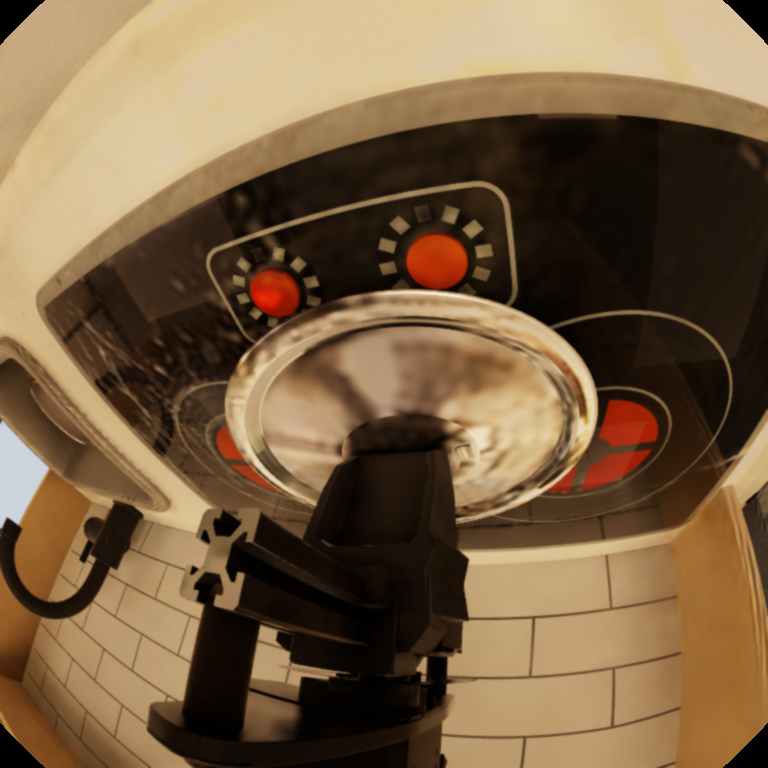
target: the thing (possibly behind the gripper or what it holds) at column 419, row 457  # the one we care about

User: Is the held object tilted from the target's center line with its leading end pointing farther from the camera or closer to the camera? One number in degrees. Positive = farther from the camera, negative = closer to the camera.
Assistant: -1

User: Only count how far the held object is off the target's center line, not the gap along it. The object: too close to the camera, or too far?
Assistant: Too close

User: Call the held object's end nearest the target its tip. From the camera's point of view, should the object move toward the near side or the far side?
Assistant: Toward the far side.

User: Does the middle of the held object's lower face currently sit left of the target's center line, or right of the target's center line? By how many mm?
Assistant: left, 3 mm

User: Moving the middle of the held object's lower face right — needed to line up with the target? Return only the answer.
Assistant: yes

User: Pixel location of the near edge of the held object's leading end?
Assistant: [423, 314]

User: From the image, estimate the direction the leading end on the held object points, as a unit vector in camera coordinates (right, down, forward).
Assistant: [0.06, -0.71, 0.70]

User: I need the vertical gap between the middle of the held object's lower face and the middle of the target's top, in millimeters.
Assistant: 9 mm

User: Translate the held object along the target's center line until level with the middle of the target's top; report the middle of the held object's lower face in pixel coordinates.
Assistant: [414, 421]
